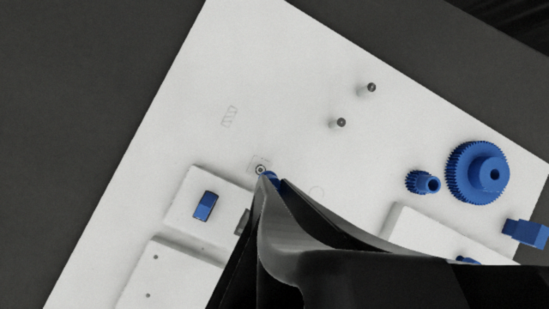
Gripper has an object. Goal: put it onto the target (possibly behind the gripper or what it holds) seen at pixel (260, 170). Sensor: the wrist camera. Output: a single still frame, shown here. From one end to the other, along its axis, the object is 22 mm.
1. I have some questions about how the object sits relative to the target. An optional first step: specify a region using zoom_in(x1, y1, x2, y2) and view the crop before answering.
zoom_in(220, 130, 320, 230)
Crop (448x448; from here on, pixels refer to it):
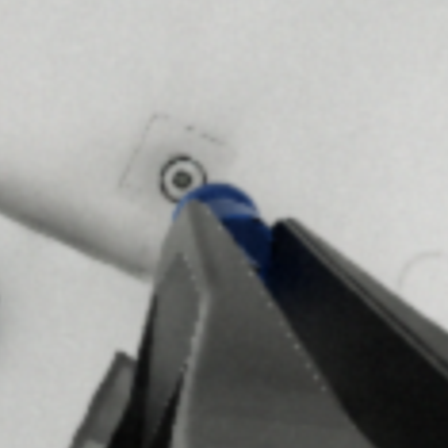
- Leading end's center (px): (214, 223)
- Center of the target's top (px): (183, 181)

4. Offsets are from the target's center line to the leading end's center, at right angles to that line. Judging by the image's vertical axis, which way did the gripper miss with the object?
Down

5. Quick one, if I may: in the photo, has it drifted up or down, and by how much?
Down, 5.4 mm
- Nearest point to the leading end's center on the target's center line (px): (190, 190)
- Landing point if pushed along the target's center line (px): (204, 211)
